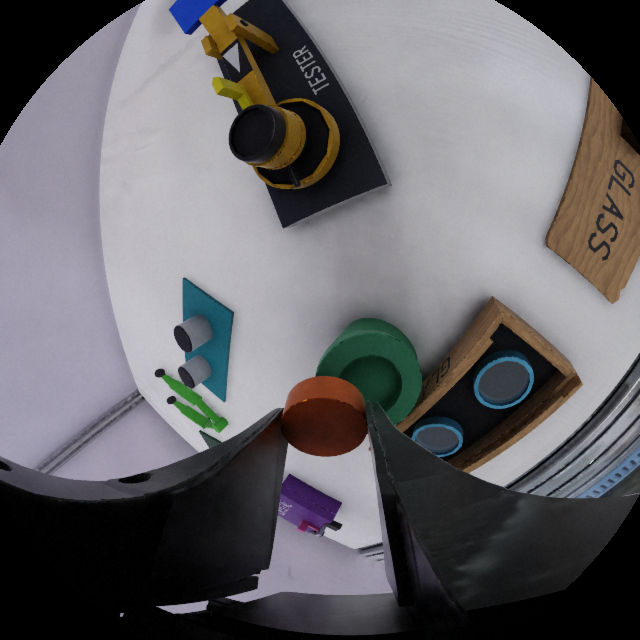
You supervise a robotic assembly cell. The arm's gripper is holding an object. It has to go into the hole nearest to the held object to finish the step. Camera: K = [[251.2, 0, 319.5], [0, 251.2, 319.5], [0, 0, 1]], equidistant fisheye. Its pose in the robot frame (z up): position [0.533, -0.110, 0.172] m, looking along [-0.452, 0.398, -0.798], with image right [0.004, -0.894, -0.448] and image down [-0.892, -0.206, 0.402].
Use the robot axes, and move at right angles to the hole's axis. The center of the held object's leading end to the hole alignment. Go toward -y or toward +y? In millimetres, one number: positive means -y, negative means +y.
22.3
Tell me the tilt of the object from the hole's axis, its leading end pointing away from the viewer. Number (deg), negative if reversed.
-15
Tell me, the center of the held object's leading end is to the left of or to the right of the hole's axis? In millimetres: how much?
23.7 mm left
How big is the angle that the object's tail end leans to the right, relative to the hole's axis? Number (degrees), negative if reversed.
-4
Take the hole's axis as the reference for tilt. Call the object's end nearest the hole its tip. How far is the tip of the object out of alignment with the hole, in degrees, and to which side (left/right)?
4 degrees, right
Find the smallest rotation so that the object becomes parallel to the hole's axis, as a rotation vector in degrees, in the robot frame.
[1, 14, 6]
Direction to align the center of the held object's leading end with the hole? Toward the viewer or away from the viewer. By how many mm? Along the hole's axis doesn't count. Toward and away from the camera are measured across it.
5.6 mm away
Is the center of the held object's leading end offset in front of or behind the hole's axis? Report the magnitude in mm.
5.6 mm in front
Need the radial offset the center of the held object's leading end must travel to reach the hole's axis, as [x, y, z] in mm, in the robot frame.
[-0.4, -22.3, -9.7]
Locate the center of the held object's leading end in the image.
(325, 407)
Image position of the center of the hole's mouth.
(369, 387)
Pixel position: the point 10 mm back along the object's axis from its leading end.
(324, 422)
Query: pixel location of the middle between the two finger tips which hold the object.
(321, 399)
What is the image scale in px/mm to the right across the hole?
1.8
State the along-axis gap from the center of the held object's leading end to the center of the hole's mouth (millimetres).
27.3
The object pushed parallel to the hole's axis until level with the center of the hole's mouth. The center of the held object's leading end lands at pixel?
(326, 386)
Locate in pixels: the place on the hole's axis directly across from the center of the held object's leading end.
(378, 408)
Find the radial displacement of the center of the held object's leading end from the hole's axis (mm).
24.4
